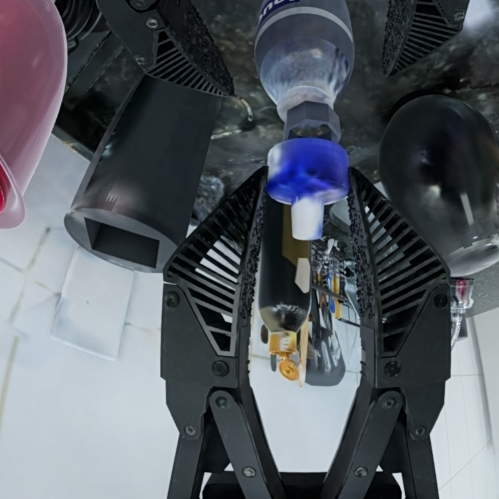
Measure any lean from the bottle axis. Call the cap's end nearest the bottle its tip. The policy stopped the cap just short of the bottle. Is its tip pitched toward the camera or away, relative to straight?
Its tip is pitched toward the camera.

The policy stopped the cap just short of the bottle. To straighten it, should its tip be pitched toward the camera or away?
Its tip should be pitched away from the camera.

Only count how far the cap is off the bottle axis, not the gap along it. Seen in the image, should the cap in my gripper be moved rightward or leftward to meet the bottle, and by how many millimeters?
Rightward, 1.6 mm

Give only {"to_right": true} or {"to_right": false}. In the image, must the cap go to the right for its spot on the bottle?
{"to_right": true}

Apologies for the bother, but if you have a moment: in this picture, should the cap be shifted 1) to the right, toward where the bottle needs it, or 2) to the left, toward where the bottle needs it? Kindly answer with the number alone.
1

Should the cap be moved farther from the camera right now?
Yes

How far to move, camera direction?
6.0 mm away from the camera.

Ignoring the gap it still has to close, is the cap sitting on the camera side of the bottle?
Yes
